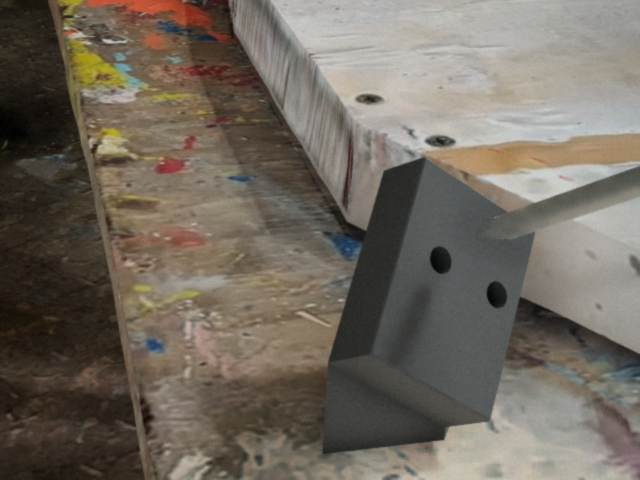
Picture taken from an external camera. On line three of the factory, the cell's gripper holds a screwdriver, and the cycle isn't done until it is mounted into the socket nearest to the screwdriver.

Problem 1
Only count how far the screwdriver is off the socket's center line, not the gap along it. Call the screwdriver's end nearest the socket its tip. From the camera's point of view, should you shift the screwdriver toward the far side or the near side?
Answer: The near side
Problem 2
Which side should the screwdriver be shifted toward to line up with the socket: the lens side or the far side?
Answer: the lens side
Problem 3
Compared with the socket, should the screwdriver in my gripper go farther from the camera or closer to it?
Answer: It should go closer to the camera.
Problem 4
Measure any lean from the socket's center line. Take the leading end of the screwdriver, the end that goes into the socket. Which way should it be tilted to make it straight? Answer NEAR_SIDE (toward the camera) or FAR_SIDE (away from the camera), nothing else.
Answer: NEAR_SIDE
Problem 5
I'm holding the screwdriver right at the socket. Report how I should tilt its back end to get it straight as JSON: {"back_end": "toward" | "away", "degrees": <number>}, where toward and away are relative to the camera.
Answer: {"back_end": "away", "degrees": 4}
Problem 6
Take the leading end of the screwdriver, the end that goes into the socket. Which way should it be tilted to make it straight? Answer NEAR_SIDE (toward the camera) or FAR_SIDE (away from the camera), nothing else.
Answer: NEAR_SIDE
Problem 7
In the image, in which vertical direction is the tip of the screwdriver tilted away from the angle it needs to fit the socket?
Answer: Down
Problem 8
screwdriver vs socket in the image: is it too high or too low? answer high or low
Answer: high
